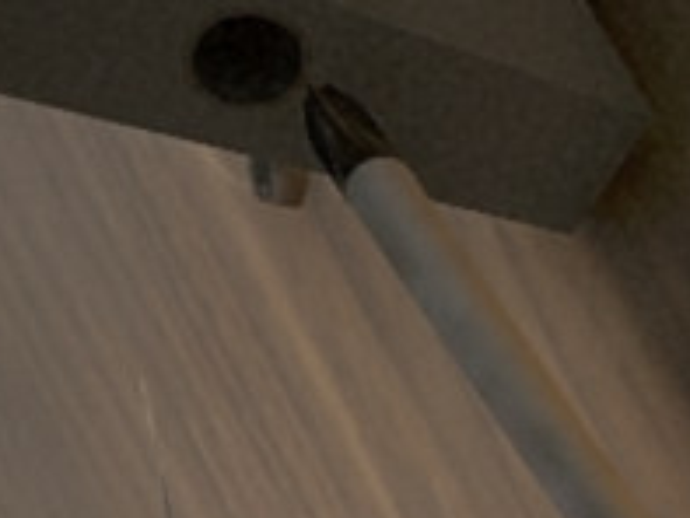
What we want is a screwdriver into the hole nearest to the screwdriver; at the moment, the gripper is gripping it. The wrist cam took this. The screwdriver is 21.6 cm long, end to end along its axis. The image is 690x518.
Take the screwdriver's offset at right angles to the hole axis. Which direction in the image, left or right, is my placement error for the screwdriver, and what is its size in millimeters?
Right, 3.8 mm

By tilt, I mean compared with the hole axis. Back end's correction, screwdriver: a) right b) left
b

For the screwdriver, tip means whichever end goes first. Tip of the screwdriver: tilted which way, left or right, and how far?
4.0° to the left

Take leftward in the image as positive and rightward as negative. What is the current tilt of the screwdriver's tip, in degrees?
4.0°
